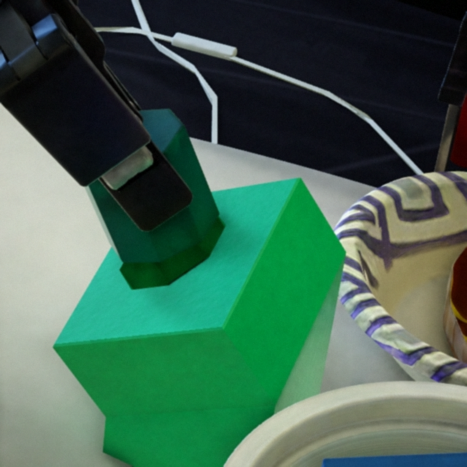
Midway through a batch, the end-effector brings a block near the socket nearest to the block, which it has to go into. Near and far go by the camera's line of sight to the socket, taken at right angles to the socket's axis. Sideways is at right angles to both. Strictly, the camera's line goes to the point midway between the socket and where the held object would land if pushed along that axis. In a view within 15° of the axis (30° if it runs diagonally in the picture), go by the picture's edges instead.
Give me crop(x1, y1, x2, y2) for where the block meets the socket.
crop(40, 130, 250, 340)
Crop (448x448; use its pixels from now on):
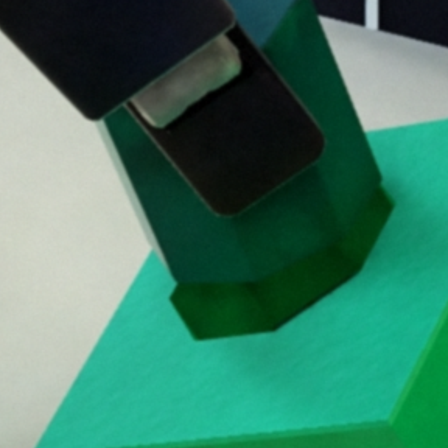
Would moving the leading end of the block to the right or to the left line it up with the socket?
left
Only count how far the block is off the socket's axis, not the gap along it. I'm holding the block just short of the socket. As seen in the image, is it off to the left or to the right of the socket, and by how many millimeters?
To the right, 2 mm
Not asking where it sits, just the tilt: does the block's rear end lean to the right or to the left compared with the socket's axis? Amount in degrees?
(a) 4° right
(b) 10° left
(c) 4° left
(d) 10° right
d
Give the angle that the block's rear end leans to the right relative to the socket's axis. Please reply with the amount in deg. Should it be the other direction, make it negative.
10
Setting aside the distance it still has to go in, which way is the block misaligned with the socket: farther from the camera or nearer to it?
Farther
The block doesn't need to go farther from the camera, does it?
No, it doesn't.
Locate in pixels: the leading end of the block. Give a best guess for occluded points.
[265, 212]
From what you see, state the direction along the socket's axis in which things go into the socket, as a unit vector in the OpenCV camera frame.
[0.47, 0.72, 0.51]
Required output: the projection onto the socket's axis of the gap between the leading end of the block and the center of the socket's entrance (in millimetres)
6
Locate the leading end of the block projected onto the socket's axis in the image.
[263, 225]
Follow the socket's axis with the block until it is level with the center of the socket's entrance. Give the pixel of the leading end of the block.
[283, 238]
